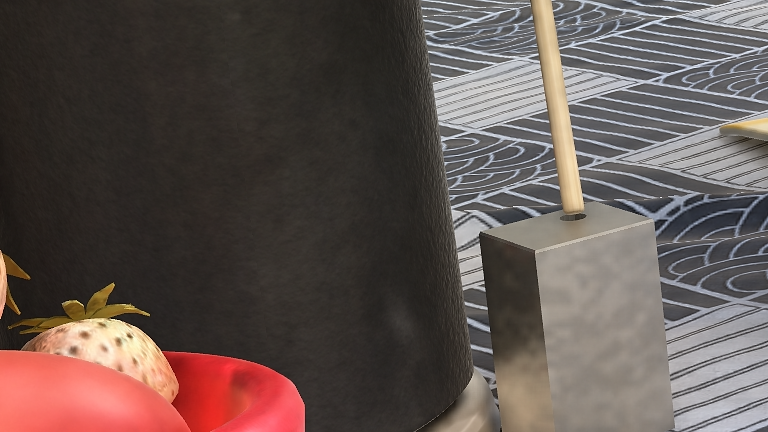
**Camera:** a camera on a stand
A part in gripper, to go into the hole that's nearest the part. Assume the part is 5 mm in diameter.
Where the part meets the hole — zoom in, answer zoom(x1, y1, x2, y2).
zoom(480, 80, 680, 280)
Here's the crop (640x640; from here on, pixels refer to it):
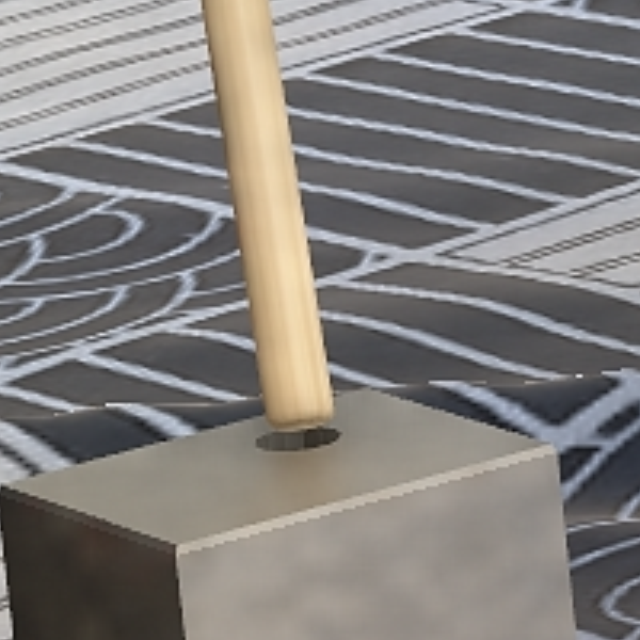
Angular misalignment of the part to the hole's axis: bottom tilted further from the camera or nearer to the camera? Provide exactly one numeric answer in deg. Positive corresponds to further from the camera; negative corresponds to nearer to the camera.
-26
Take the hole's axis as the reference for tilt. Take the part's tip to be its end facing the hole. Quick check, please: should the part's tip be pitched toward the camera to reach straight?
No
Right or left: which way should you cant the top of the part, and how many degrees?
Right, 3 degrees
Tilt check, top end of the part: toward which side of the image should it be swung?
Right
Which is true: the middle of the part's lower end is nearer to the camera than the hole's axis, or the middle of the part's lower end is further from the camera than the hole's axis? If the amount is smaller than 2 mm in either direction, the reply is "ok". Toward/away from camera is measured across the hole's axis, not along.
ok
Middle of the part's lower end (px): (301, 425)
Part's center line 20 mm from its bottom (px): (259, 157)
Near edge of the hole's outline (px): (299, 450)
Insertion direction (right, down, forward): [0.12, 0.96, 0.25]
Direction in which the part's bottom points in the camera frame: [0.14, 0.97, -0.19]
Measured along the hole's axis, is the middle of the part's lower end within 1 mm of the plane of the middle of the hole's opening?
Yes
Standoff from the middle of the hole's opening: 0.10 cm
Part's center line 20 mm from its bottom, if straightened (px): (272, 156)
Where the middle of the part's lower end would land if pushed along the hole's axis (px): (303, 437)
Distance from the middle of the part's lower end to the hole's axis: 0.04 cm
